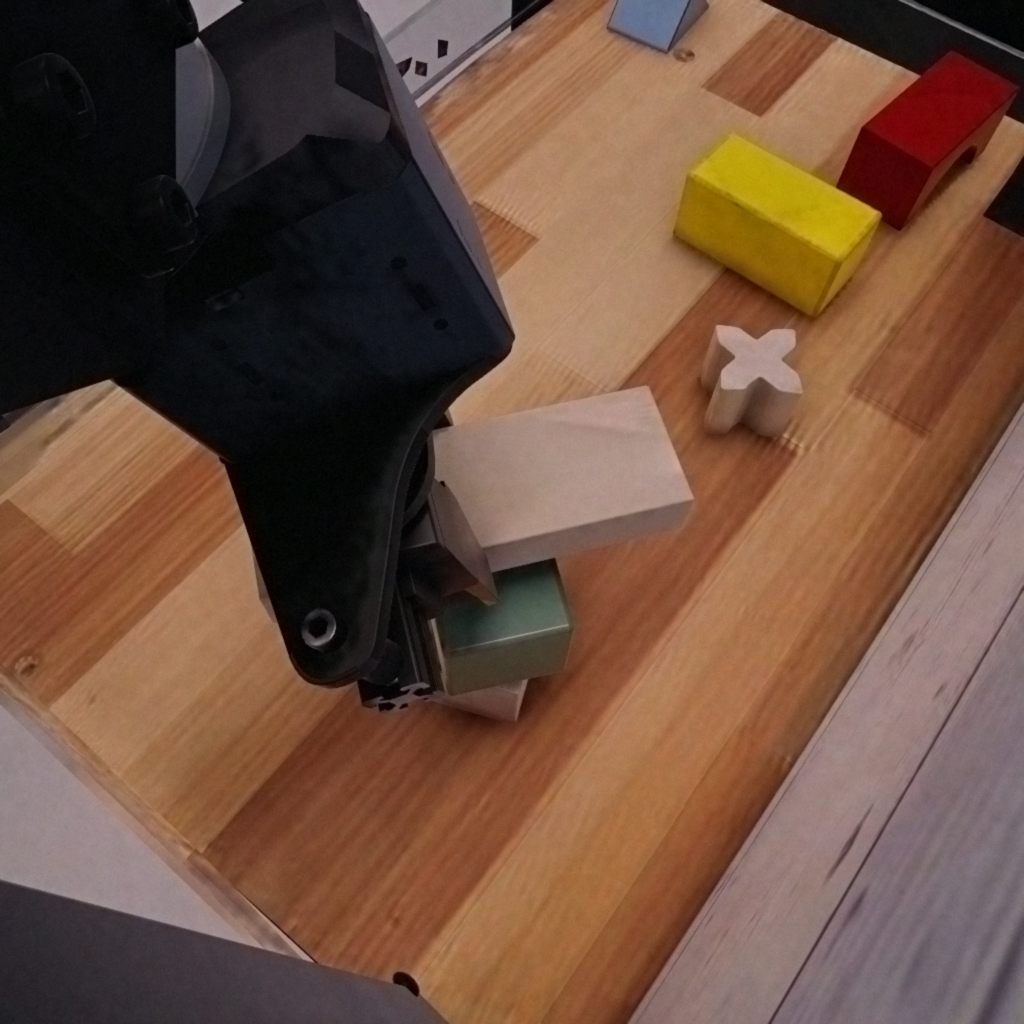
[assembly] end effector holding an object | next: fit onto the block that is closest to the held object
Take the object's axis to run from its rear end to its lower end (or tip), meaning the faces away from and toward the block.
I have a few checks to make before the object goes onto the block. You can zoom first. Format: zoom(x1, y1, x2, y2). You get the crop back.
zoom(130, 360, 690, 920)
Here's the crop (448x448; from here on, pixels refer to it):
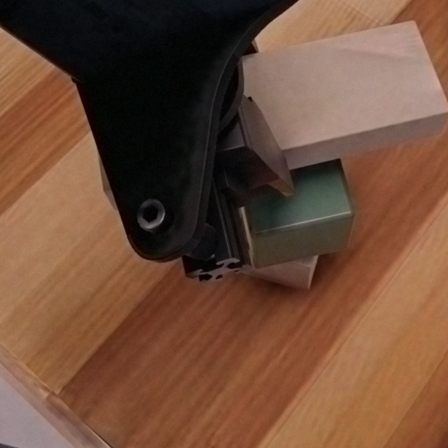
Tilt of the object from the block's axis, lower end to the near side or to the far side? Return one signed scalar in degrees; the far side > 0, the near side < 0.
1
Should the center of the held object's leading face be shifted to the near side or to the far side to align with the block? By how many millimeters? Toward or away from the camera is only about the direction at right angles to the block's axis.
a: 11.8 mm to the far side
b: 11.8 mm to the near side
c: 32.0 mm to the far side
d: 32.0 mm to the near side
b
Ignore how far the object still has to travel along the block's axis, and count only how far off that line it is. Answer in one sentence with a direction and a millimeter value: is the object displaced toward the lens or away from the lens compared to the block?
It is displaced 11.8 mm away from the lens.
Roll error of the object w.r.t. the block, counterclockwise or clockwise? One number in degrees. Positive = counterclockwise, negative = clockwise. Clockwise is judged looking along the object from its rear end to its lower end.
1
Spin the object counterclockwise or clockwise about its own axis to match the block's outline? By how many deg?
clockwise, 1°
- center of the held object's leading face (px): (270, 123)
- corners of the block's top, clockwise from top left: (229, 144), (331, 123), (358, 215), (250, 240)
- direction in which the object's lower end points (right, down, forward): [-0.03, 0.46, 0.89]
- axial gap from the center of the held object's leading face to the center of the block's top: 10.9 mm
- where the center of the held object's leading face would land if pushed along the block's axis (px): (271, 141)
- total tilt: 1°
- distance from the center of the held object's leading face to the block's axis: 13.3 mm
